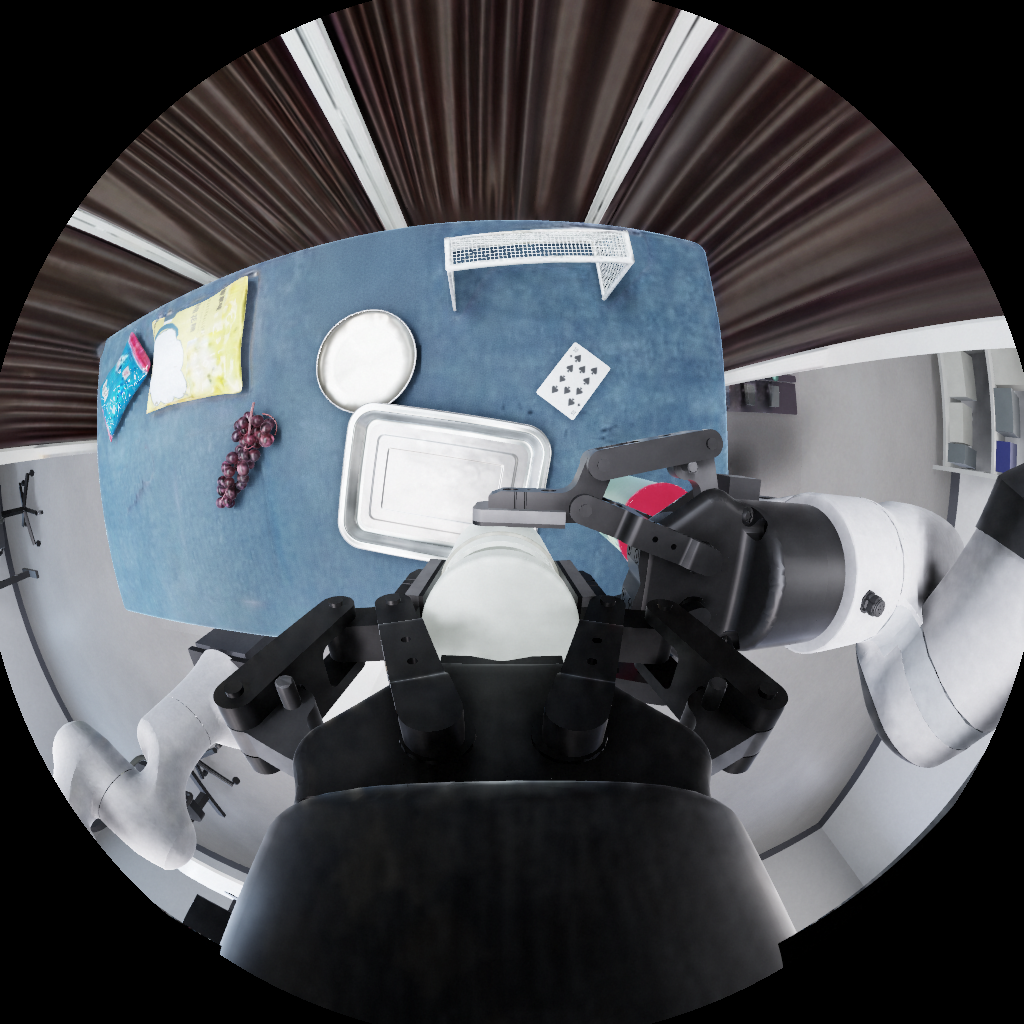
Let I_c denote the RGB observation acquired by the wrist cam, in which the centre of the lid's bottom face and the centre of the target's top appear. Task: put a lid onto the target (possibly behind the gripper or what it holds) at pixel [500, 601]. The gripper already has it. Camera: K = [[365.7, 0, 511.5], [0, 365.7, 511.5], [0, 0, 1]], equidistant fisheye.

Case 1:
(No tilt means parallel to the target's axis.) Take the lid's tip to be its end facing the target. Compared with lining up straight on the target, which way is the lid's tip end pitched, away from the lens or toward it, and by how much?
Away from the lens, 5°

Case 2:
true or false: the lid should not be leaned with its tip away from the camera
true

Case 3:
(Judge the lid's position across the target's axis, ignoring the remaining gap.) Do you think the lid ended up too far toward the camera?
No
